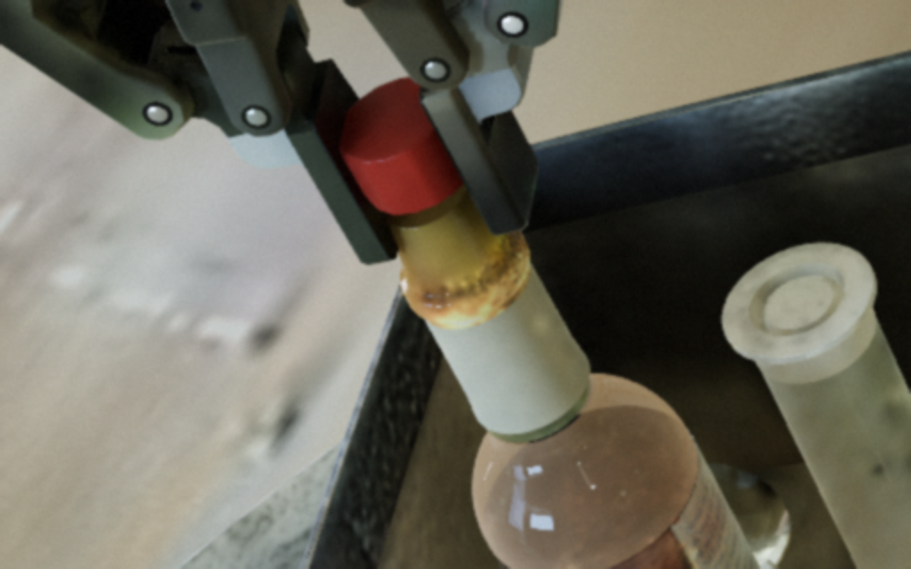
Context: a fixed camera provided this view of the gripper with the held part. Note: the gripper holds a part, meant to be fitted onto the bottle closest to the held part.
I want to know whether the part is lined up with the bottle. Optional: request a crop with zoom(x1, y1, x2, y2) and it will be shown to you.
zoom(320, 50, 540, 270)
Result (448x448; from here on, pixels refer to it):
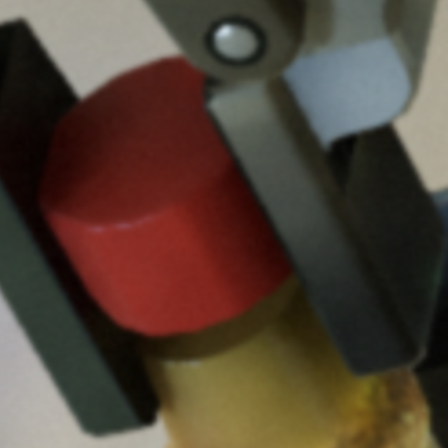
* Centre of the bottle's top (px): [215, 295]
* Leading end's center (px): [209, 248]
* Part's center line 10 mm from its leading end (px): [166, 172]
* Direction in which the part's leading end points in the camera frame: [0.39, 0.70, 0.60]
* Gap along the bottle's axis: 7 mm
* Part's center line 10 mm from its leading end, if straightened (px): [167, 172]
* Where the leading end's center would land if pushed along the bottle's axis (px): [238, 301]
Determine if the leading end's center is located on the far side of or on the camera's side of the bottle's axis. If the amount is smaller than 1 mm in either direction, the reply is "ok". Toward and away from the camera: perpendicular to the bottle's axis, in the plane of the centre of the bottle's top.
Camera's side
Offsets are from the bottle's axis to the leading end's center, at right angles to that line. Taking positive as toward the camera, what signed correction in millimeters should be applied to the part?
-3 mm
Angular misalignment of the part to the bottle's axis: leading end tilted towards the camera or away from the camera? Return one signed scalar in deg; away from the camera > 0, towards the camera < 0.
-1
